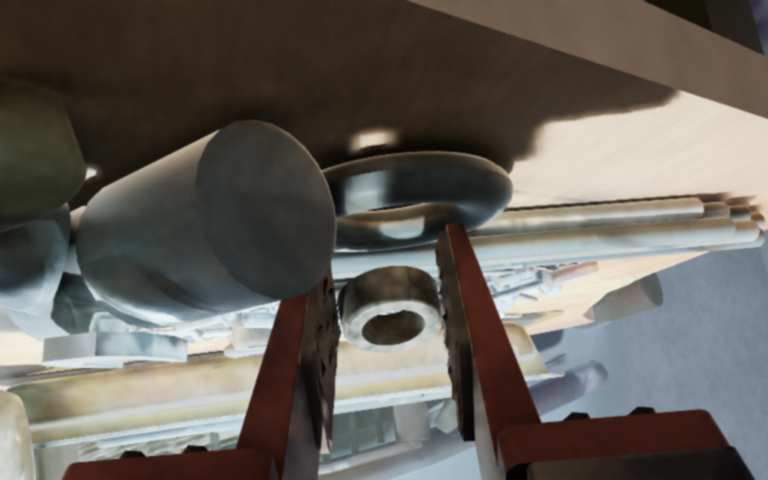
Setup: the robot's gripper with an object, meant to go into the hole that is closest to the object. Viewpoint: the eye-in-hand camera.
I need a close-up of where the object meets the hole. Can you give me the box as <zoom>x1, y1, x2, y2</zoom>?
<zoom>200, 140, 510, 450</zoom>
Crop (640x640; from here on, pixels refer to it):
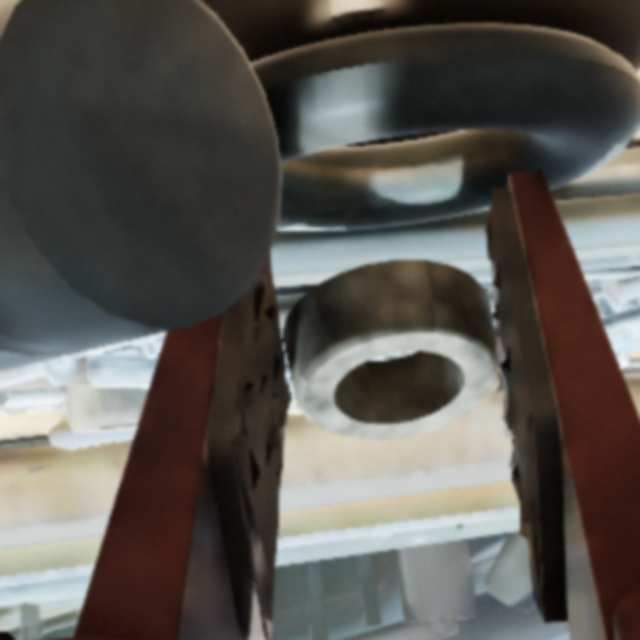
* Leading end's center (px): (387, 324)
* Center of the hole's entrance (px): (404, 182)
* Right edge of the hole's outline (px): (562, 161)
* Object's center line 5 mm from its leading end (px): (394, 362)
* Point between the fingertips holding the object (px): (384, 286)
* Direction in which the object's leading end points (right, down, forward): [-0.15, -0.76, 0.63]
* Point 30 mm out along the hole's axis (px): (444, 470)
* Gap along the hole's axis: 13 mm
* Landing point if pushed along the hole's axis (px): (371, 206)
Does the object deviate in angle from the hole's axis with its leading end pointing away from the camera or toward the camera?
Away
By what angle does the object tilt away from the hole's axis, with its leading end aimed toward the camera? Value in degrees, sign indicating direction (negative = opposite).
-26
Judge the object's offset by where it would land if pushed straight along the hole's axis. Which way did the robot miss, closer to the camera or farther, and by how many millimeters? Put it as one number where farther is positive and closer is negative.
+9 mm
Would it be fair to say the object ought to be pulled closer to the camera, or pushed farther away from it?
pulled
